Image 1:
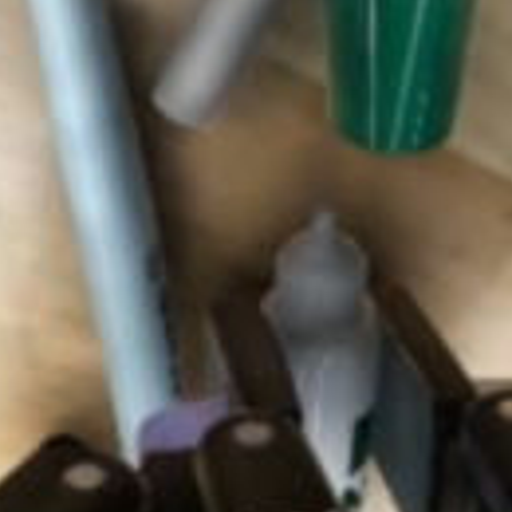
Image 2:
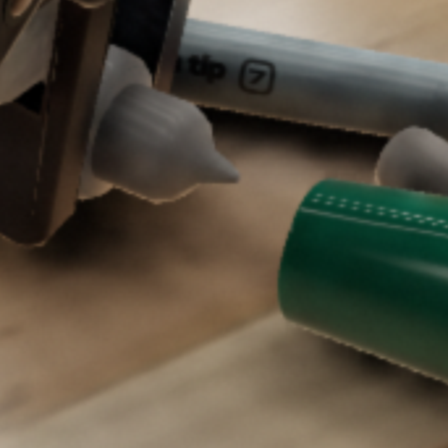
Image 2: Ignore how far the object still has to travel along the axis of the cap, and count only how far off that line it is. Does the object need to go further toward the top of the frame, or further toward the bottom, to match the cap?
Further toward the bottom

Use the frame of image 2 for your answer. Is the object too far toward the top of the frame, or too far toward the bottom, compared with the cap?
Too far toward the top

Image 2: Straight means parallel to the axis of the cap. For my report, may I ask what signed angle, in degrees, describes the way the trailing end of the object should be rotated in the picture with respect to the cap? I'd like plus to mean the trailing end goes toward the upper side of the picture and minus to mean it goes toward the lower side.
-7°

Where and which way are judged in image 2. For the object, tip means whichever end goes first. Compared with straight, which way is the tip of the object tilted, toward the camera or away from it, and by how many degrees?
Away from the camera, 3°

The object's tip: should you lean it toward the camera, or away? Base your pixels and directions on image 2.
toward

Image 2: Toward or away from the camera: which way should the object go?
Toward the camera

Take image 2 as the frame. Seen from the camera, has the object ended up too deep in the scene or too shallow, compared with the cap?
Too deep

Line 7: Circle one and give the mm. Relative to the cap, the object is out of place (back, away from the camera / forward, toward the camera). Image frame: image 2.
Back, away from the camera, 6 mm
